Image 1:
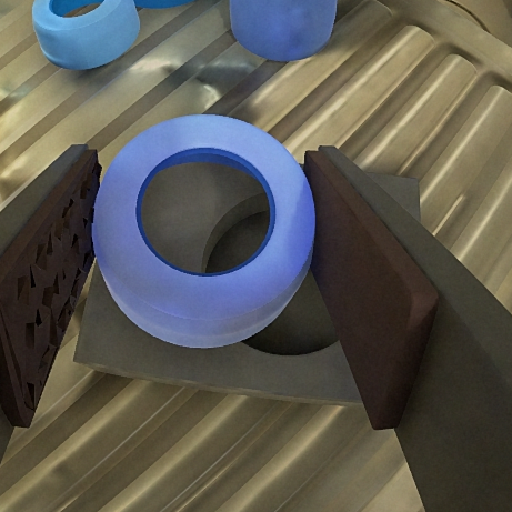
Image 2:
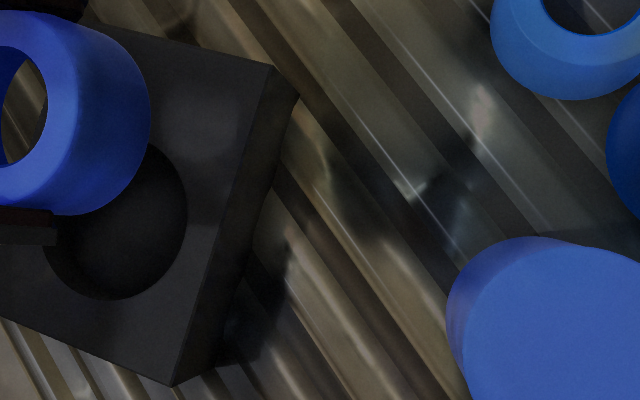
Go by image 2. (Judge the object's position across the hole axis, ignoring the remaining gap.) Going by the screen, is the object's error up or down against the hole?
The error is up on the screen.
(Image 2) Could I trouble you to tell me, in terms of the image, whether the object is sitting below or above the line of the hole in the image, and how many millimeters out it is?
Above, 20.8 mm
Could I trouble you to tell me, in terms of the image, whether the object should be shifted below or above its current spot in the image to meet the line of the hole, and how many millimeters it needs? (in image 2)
Below, 20.8 mm
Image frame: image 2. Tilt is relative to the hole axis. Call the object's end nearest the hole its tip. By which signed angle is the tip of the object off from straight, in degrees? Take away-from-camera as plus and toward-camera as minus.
-2°
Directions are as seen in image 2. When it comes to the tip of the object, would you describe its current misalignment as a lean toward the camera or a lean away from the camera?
Toward
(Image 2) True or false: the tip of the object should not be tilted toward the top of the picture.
True
